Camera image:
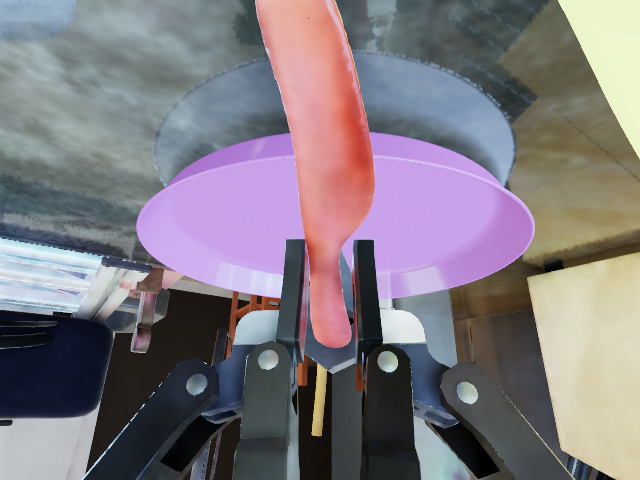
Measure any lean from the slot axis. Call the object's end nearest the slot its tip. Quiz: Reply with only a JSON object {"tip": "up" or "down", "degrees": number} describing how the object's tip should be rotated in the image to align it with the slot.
{"tip": "up", "degrees": 15}
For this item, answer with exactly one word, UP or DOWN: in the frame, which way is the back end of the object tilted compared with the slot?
UP
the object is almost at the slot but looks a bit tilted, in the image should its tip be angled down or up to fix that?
its tip should be angled up.
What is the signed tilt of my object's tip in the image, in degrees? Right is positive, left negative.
-4°
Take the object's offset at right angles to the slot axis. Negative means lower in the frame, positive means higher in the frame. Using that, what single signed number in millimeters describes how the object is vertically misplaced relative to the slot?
-15.6 mm
